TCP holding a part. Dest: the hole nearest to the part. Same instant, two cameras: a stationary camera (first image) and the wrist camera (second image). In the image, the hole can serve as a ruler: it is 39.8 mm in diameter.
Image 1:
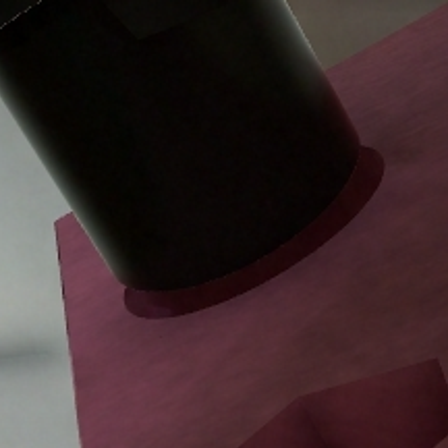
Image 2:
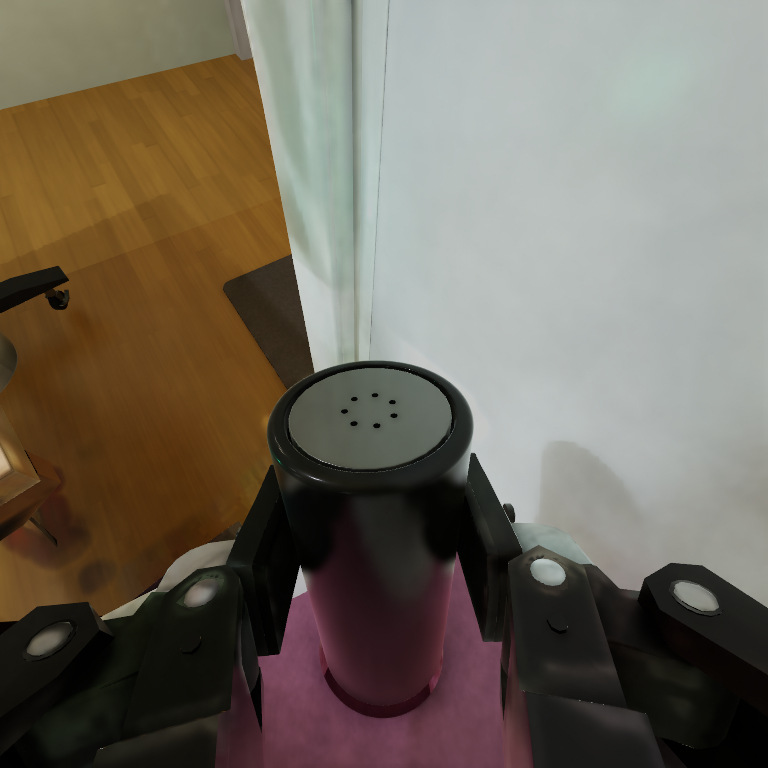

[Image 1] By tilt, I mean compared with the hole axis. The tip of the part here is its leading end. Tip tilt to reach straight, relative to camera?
7° toward the camera.
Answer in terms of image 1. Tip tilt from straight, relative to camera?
7° away from the camera.
